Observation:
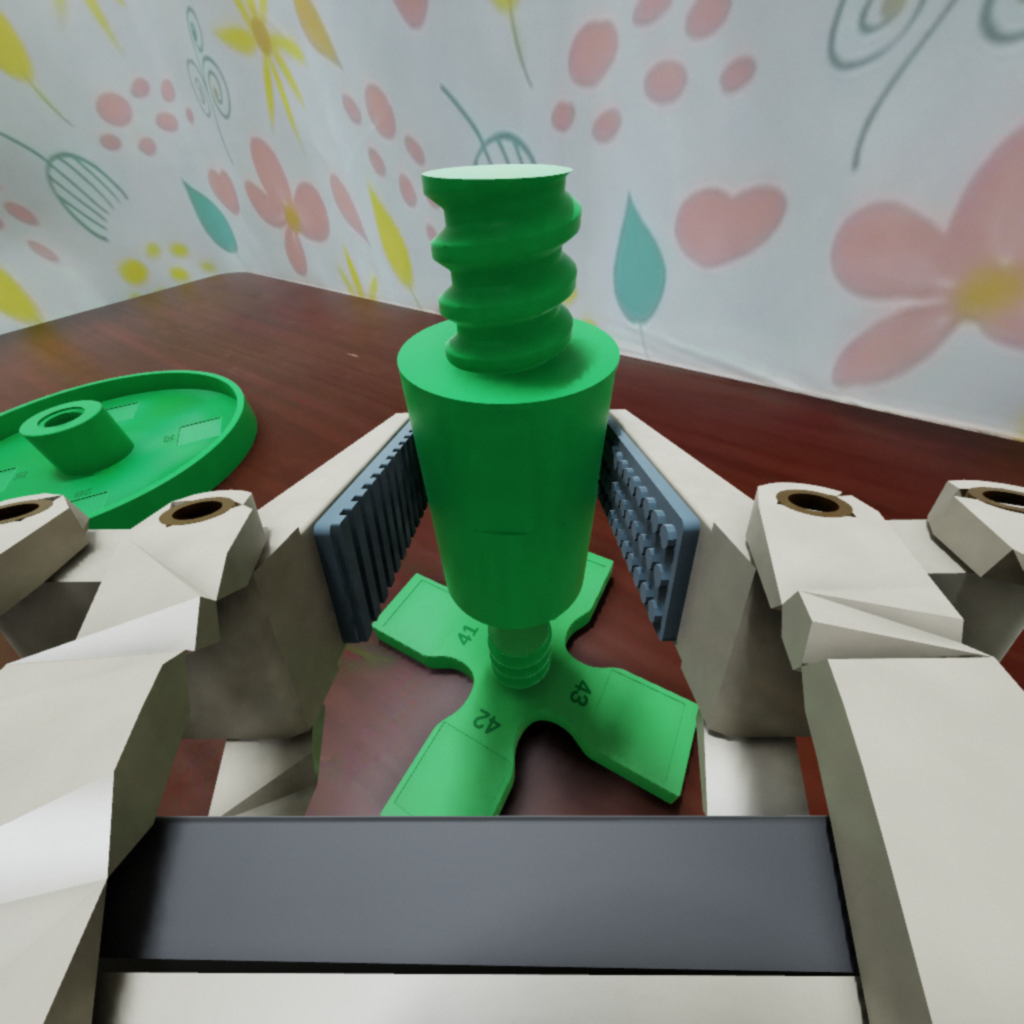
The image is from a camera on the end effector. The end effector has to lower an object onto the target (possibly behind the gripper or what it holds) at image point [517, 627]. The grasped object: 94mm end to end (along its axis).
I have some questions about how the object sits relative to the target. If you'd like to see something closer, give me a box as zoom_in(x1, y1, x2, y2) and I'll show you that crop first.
zoom_in(280, 300, 730, 750)
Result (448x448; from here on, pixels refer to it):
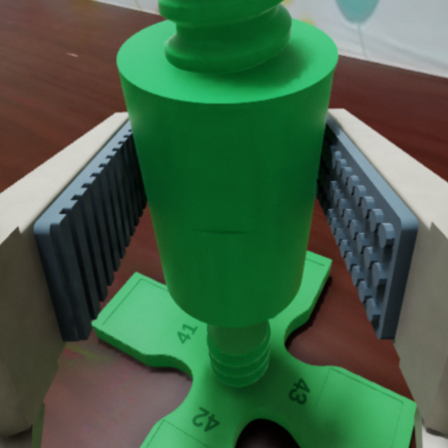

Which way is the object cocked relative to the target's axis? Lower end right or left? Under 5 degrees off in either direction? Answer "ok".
ok

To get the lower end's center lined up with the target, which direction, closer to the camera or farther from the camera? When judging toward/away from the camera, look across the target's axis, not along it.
closer

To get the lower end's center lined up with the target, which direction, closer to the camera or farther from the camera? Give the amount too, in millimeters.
1.9 mm closer
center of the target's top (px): (236, 325)
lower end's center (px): (233, 266)
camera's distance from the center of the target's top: 15.2 cm
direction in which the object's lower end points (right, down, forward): [0.02, 0.72, 0.69]
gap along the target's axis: 32.2 mm
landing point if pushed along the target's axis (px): (236, 321)
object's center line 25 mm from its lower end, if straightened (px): (229, 207)
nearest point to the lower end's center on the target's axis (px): (233, 271)
